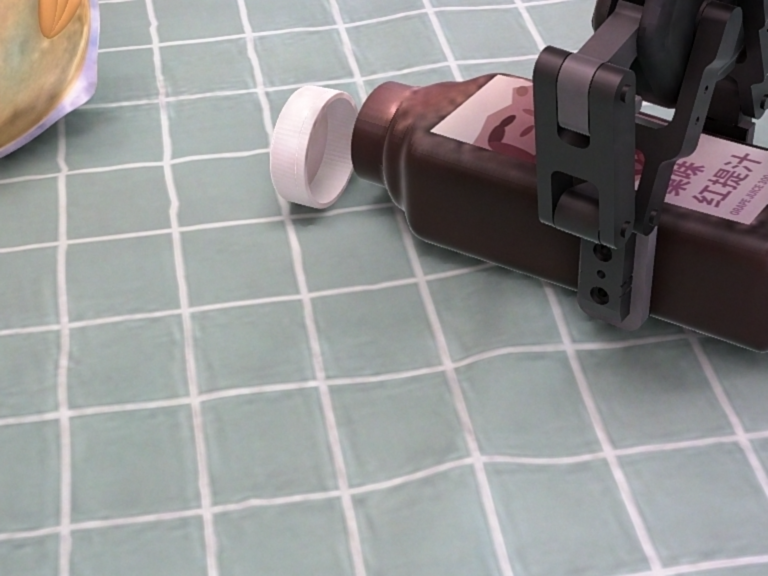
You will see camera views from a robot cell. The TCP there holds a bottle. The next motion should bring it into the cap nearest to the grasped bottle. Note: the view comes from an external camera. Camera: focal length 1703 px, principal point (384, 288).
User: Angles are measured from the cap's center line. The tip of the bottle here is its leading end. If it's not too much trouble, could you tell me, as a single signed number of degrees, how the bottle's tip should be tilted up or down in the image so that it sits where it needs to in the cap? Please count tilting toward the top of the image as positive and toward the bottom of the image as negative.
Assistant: -3.9°
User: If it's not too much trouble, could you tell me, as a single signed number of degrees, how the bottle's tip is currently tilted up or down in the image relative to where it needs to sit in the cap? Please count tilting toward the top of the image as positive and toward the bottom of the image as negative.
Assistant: +3.9°
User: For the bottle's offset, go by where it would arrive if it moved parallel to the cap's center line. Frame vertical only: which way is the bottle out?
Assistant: Toward the top
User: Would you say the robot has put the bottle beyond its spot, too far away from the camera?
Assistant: Yes
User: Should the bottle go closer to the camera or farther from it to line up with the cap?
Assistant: Closer
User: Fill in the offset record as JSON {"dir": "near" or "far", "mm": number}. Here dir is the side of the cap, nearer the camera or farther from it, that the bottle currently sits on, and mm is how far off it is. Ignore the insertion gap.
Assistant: {"dir": "far", "mm": 10}
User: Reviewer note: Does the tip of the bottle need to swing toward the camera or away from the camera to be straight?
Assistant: The tip needs to swing 6.3° toward the camera.
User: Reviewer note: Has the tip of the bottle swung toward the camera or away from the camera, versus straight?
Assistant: The tip has swung 6.3° away from the camera.
